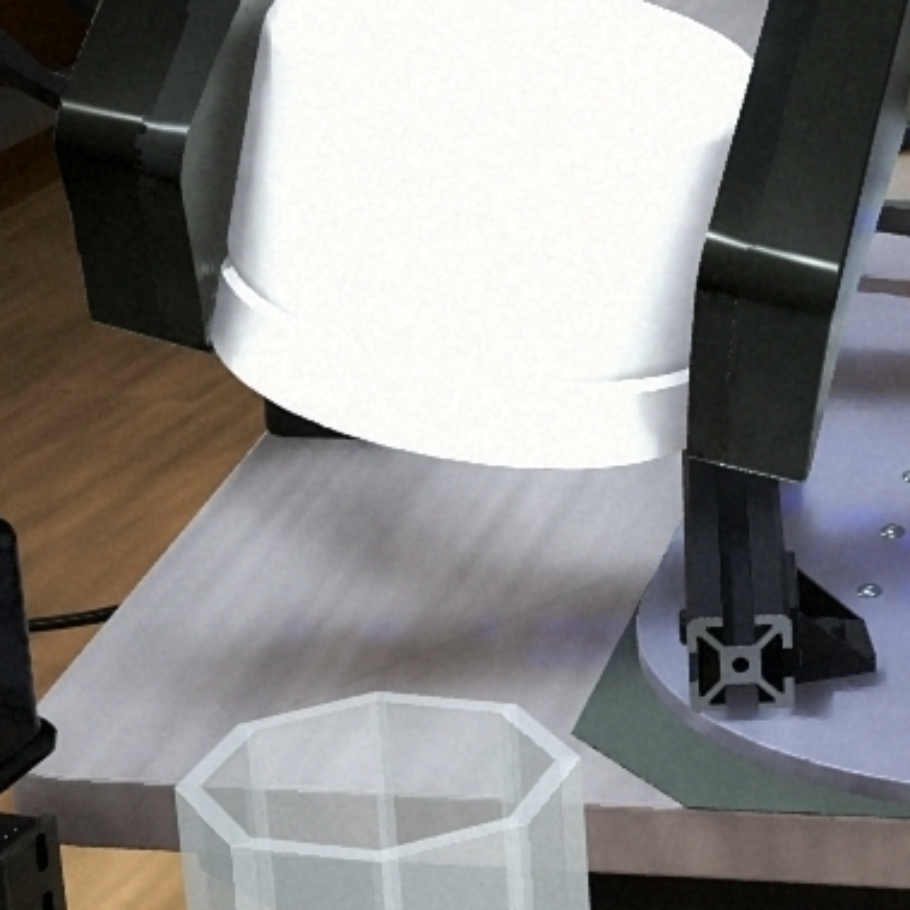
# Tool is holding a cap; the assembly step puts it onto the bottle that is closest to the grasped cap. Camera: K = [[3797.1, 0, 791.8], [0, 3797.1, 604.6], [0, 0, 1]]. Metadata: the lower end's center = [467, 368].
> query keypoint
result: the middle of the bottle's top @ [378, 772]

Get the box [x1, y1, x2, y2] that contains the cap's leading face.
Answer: [210, 275, 719, 472]
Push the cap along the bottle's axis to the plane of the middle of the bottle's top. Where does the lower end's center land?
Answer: [493, 770]
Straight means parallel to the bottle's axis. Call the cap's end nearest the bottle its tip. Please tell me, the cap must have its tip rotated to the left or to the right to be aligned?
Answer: To the right.
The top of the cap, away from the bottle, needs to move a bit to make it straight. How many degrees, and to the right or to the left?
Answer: 12.2° to the left
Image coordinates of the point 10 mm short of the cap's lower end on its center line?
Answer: [495, 202]
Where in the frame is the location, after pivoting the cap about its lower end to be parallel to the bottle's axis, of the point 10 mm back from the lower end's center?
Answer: [456, 198]
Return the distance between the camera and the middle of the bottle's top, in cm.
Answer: 22.7 cm
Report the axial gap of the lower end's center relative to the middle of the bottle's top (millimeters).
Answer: 25.2
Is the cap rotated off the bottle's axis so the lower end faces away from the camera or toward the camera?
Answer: Away
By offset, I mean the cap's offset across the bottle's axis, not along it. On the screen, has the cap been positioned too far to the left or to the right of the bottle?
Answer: It has been positioned too far to the right.
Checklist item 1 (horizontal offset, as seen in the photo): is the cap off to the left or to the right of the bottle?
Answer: Right
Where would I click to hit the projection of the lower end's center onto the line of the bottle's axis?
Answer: [347, 371]
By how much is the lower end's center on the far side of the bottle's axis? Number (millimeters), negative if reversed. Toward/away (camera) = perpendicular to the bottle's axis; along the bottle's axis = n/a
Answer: -0.9
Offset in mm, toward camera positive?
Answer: 0.9 mm
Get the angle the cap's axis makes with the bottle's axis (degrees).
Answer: 12.4
